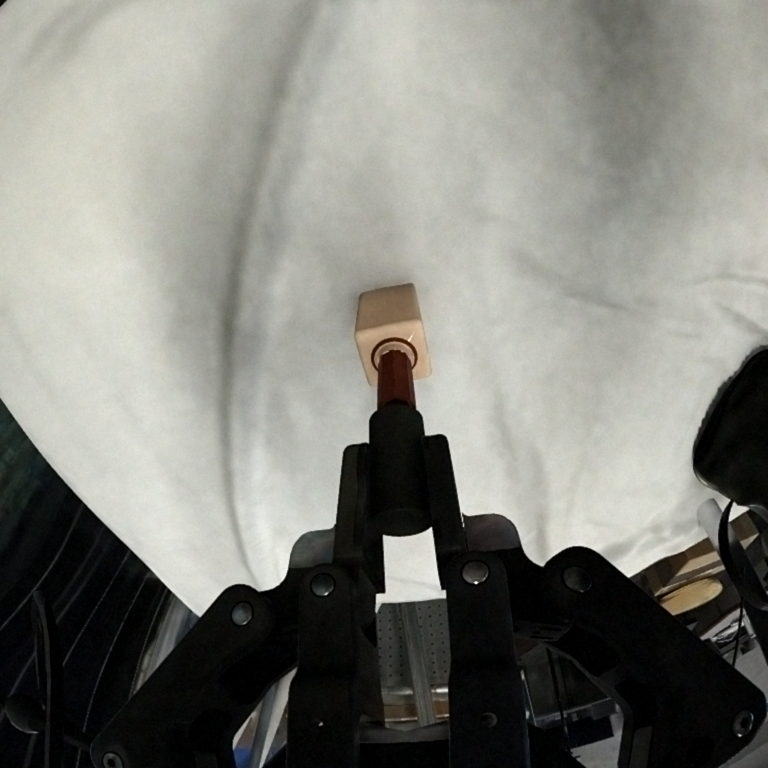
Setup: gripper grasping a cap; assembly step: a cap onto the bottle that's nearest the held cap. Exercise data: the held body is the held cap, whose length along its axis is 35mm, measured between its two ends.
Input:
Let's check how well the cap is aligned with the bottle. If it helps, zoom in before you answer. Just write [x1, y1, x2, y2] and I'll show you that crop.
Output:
[280, 370, 510, 600]
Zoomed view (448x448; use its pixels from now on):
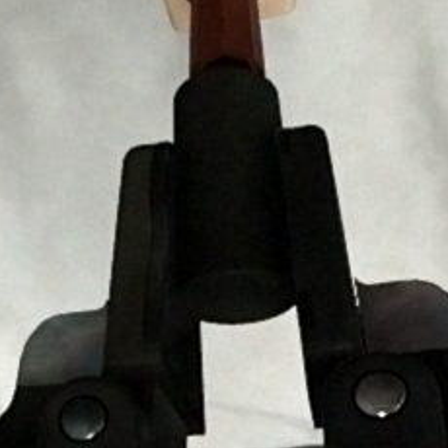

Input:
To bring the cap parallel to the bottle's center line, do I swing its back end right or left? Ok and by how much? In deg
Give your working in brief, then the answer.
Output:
Leading end at [226, 101]
30 mm back along its center line: [236, 270]
If it were straight, that would be at [231, 252]
The difference has a component of 4.0 px right
At about 7.6 px/mm, that's 4.0 / 7.6 = 0.5 mm
Its back end leans asin(0.5 / 30) = 1° that way, so its leading end points left
Answer: 1 degree left

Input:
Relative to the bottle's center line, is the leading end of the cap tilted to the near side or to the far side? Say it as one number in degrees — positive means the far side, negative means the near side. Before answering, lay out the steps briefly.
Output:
If it were straight, the cap would be seen about 41° from end-on
It's seen about 50° from end-on
Its back end leans 50 - 41 = 9° to the far side, so its leading end points to the near side
Answer: -9

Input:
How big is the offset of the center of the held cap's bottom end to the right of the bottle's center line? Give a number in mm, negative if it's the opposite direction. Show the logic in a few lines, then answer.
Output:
Leading end at [226, 101], bottle at [227, 78]
Gap along the axis ≈ 6.4 mm
Pushed straight on, it lands at [225, 76]
Its miss has a component of 2.4 px left
Scale that way ≈ 6.06 px/mm
Offset = 2.4 / 6.06 = 0.4 mm
Answer: -0.4
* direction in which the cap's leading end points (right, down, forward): [-0.03, -0.69, 0.72]
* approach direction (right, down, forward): [0.00, -0.58, 0.82]
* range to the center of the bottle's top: 12.6 cm
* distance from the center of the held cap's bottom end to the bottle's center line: 0.7 mm
